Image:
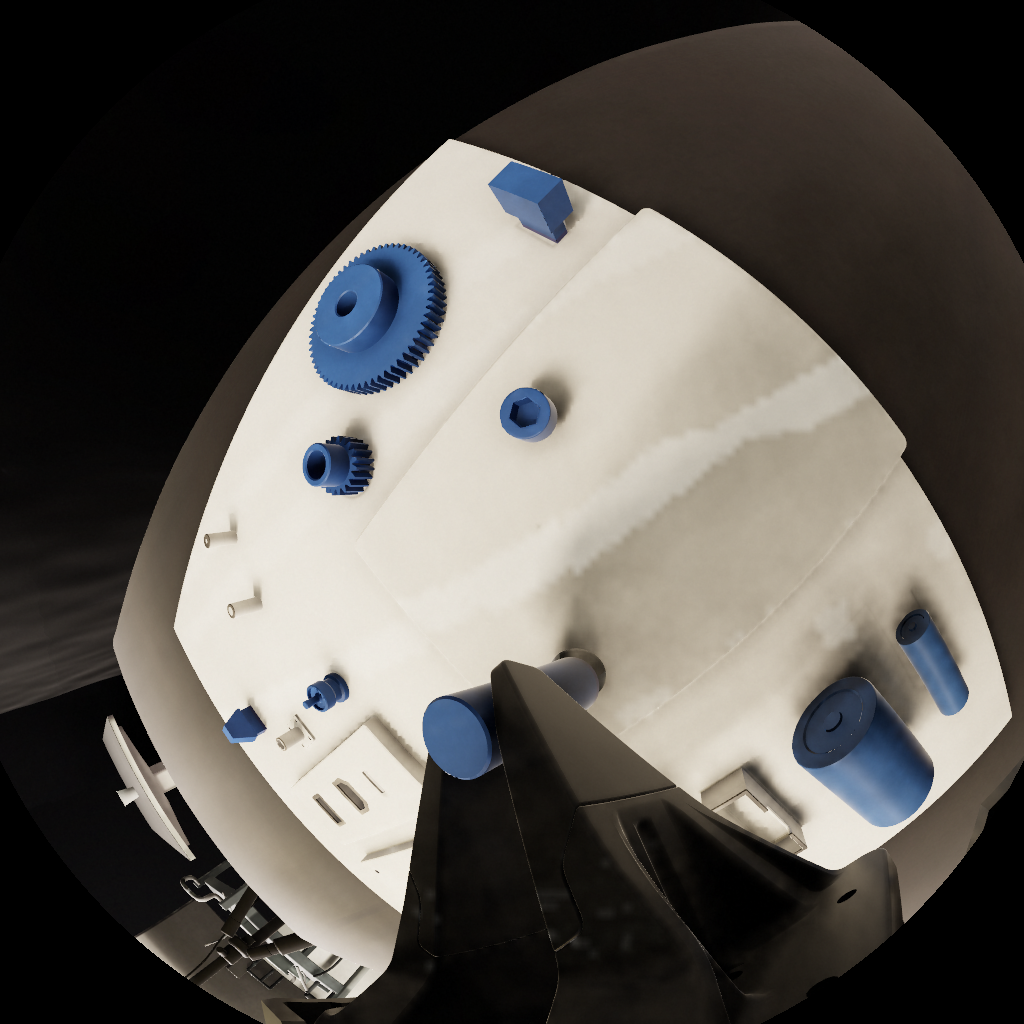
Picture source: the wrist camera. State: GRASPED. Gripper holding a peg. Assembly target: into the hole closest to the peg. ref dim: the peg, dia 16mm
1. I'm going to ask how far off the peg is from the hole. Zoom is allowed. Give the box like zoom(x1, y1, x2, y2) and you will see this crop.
zoom(370, 590, 640, 860)
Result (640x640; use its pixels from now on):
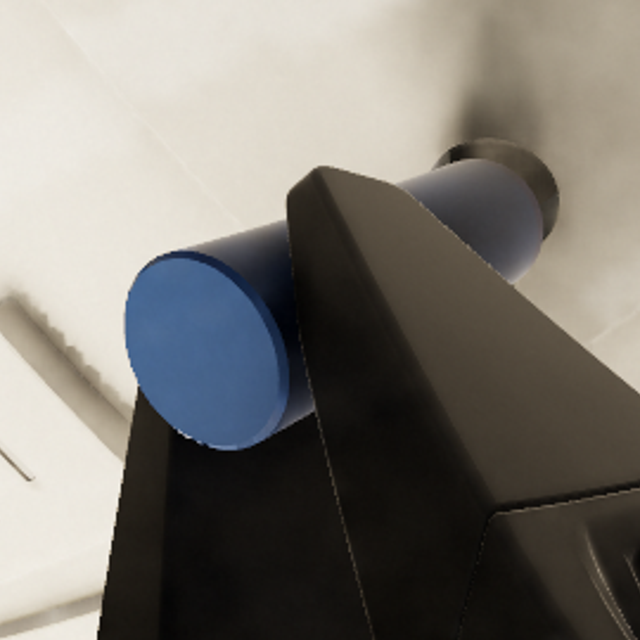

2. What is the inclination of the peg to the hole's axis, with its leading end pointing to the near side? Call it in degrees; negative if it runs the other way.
-8

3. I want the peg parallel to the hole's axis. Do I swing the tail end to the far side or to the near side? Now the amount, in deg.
Far side, 8°

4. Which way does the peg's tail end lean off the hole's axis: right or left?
Left

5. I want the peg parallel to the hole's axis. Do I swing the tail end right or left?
Right

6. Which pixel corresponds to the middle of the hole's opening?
[491, 201]

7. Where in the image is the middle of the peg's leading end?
[480, 224]

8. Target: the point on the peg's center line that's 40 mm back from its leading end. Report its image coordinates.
[270, 323]

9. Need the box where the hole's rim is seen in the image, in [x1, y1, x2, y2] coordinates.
[425, 139, 559, 258]

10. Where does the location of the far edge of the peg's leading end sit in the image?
[453, 279]

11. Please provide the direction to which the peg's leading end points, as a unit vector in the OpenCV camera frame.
[0.55, 0.17, 0.82]

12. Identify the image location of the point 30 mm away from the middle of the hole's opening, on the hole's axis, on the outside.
[432, 336]

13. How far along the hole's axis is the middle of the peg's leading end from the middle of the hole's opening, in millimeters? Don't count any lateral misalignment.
7.1 mm

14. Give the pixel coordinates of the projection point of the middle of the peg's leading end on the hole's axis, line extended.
[479, 227]
